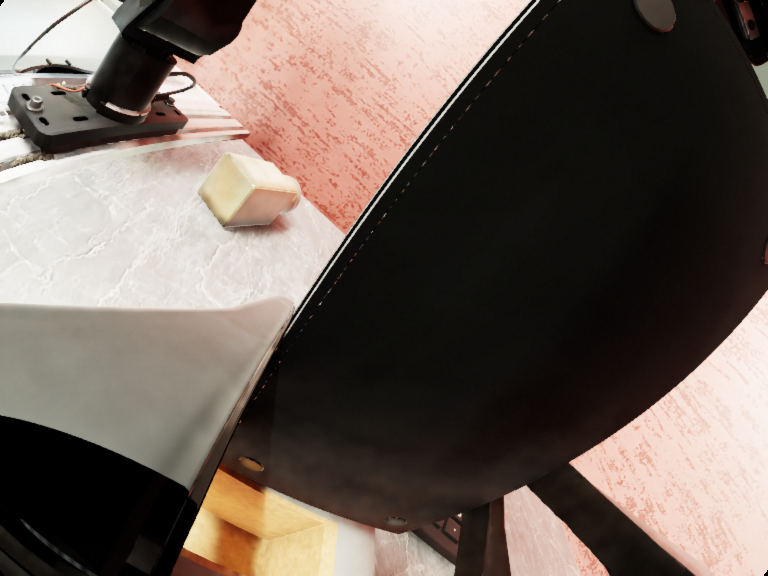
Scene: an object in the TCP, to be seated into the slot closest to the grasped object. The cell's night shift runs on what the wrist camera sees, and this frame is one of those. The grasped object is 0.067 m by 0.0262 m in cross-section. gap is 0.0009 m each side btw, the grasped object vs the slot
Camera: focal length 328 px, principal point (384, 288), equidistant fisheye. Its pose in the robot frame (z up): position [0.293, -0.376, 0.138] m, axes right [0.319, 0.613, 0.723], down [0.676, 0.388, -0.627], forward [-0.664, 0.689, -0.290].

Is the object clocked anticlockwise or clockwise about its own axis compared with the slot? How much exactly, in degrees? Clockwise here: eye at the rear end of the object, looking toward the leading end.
1° clockwise
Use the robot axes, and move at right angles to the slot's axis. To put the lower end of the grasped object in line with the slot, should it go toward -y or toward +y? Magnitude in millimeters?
31.8 mm -y
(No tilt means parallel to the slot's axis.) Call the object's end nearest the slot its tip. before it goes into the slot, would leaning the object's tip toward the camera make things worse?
no
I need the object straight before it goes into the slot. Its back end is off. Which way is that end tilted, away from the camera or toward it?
Toward the camera.
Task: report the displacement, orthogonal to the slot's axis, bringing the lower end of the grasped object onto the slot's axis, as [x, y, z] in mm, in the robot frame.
[13.0, -31.8, 0.0]
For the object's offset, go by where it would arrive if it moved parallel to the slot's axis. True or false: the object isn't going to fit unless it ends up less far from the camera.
True
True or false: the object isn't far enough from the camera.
False
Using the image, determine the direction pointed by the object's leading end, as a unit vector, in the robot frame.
[-0.04, 0.24, -0.97]
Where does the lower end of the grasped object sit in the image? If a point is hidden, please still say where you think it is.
(319, 472)
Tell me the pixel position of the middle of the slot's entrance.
(224, 518)
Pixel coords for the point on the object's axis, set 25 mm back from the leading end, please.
(359, 446)
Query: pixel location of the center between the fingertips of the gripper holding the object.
(397, 387)
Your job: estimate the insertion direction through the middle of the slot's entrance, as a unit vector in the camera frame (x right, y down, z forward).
[-0.72, 0.63, 0.29]
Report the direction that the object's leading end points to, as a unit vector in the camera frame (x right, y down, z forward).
[-0.57, 0.68, 0.47]
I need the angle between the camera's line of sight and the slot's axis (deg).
27
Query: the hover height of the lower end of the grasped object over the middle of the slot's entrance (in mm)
10.4
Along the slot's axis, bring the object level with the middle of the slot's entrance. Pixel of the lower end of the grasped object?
(301, 481)
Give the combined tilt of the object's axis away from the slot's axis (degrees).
14
